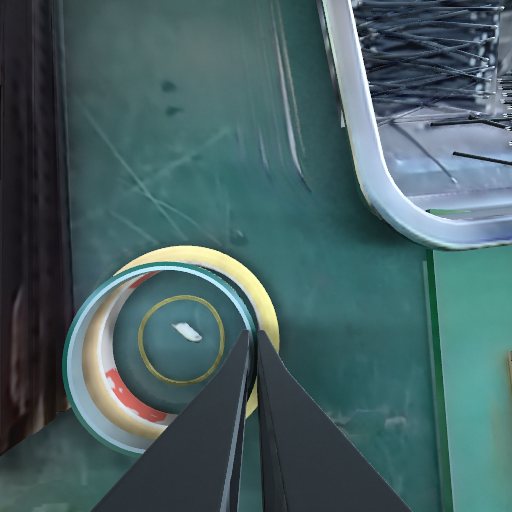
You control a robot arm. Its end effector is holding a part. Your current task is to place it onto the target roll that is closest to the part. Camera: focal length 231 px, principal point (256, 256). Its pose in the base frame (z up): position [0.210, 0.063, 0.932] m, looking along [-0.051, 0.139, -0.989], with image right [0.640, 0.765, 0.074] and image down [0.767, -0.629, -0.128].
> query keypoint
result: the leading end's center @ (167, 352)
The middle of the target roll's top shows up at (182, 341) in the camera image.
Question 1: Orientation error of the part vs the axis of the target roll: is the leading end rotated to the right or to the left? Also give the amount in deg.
0°
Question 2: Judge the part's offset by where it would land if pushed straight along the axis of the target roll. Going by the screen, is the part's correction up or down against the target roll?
The correction is up on the screen.
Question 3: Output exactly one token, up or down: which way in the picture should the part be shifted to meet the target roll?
up
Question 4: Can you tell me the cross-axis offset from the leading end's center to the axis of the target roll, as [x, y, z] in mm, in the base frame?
[0.9, 6.4, 0.0]
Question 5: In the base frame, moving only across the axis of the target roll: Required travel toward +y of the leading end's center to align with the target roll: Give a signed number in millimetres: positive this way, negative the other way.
+6
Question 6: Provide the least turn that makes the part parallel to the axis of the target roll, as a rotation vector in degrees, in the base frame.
[-2, -2, 0]
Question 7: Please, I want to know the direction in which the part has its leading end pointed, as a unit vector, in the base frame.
[-0.03, 0.03, -1.00]
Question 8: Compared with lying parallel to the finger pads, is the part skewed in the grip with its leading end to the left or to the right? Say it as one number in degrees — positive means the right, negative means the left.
-3
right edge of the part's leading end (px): (257, 350)
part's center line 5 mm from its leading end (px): (164, 356)
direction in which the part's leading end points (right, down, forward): [-0.07, 0.08, 0.99]
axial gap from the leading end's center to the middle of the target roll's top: 5 mm
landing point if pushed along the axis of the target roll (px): (170, 349)
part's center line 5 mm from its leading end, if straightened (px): (164, 355)
